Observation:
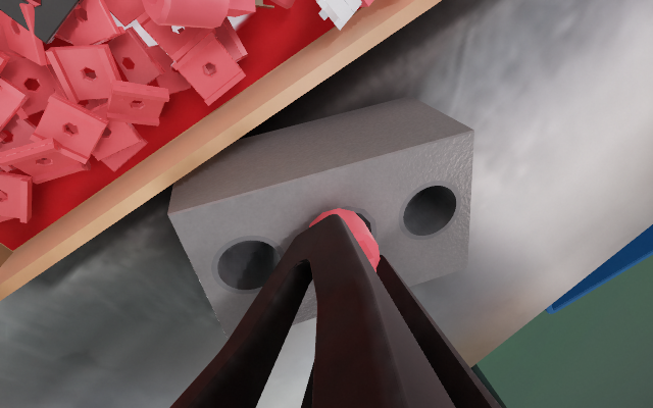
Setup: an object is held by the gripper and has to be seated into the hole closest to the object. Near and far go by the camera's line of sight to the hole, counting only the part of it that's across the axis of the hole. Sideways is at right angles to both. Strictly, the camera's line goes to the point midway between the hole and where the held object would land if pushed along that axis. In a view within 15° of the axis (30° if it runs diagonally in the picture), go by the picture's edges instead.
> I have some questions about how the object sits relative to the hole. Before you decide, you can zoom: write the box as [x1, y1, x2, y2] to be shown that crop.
[270, 180, 420, 330]
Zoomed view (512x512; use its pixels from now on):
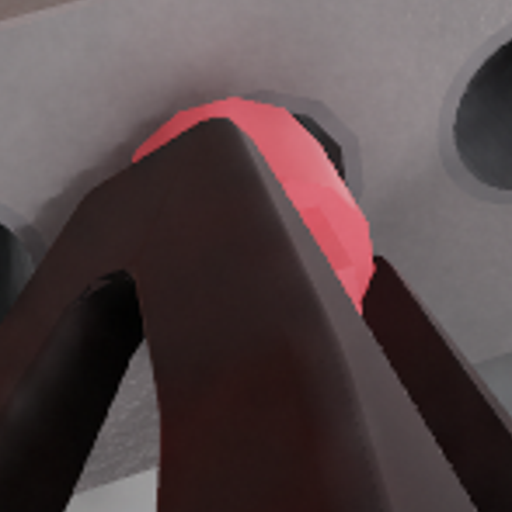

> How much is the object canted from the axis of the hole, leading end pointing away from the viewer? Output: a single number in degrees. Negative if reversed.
+5

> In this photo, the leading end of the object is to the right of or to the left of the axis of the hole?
left

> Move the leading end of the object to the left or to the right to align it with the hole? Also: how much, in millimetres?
right, 1.5 mm

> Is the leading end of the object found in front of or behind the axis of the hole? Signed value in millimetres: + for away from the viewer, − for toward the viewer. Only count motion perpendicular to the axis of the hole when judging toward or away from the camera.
-4.0

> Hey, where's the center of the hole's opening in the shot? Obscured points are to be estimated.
(248, 197)

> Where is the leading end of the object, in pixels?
(221, 186)

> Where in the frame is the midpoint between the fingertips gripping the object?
(244, 229)

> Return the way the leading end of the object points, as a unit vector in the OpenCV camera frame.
[-0.21, -0.43, 0.88]

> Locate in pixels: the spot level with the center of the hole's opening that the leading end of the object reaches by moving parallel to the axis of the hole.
(215, 173)
